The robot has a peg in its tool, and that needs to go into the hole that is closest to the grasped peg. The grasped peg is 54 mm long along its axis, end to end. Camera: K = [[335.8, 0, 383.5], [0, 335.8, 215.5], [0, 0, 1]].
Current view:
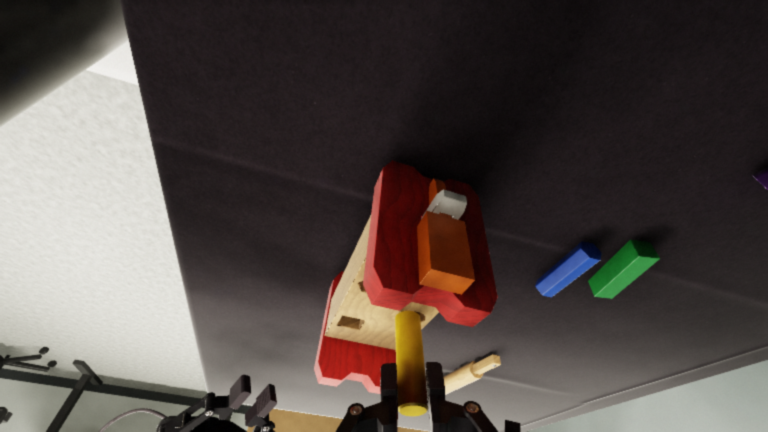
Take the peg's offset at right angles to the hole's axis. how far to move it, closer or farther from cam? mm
farther, 3.9 mm
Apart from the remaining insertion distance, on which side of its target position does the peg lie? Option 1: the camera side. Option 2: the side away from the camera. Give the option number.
1
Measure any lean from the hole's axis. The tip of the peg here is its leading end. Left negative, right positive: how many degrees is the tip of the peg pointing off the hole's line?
-4°
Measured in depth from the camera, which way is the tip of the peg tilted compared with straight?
Away from the camera
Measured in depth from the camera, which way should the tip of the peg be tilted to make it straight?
Toward the camera
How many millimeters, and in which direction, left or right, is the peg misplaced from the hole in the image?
3.2 mm, left
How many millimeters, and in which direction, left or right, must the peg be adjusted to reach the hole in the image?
3.2 mm, right
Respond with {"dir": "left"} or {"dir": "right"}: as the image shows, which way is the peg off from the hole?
{"dir": "left"}
